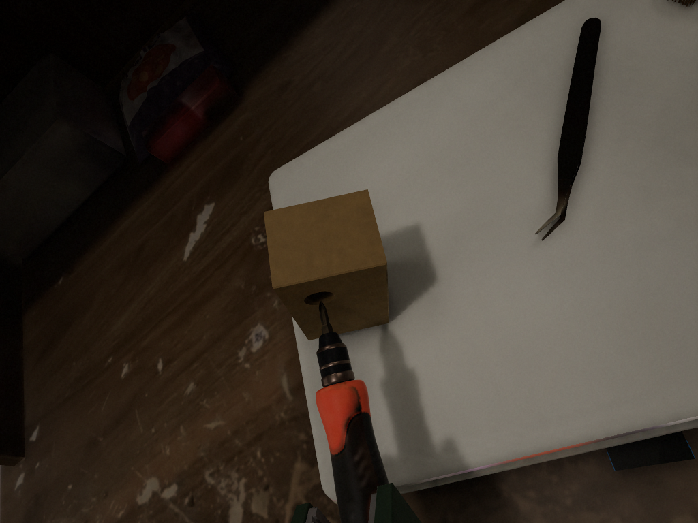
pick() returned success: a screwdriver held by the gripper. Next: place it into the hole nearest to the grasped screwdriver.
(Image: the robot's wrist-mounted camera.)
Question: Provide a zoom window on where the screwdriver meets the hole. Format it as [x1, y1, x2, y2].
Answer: [250, 260, 410, 420]
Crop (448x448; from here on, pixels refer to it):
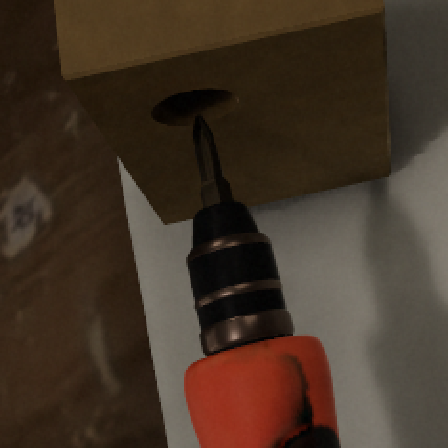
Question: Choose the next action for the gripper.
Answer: Tilt the screwdriver's rear end 3 deg left and 5 deg closer to the camera, pivoting on its leading end. Then guide it straight in.
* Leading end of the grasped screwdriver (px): [198, 116]
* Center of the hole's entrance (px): [195, 107]
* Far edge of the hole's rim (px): [198, 124]
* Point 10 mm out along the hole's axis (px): [207, 177]
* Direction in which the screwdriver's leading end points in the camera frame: [-0.23, -0.89, 0.38]
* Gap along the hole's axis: 1 mm
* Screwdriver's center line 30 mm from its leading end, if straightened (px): [237, 342]
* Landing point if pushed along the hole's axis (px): [197, 106]
